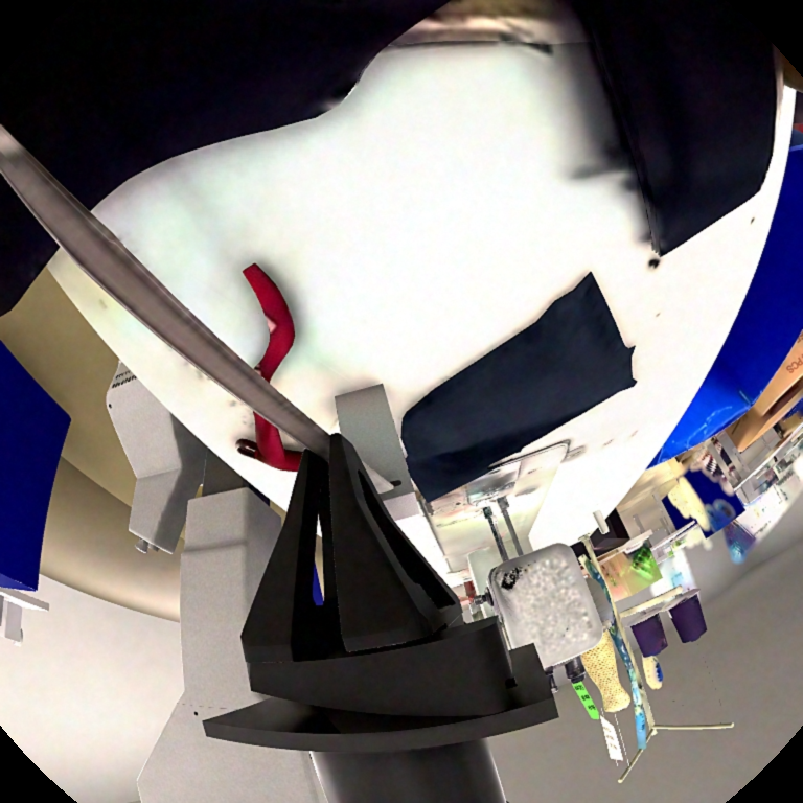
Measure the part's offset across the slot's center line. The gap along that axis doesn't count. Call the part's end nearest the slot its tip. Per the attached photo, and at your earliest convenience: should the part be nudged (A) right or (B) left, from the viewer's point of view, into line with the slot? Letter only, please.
A
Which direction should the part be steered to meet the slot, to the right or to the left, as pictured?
It should be steered to the right.
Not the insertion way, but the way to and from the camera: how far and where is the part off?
8 mm too close to the camera
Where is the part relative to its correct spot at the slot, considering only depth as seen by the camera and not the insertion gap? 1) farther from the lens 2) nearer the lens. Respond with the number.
2
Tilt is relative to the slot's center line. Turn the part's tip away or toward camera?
toward
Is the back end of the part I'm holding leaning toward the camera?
Yes.
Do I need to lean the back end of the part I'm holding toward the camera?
No.
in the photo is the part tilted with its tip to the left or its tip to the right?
right
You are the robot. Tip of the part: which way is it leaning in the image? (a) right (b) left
a
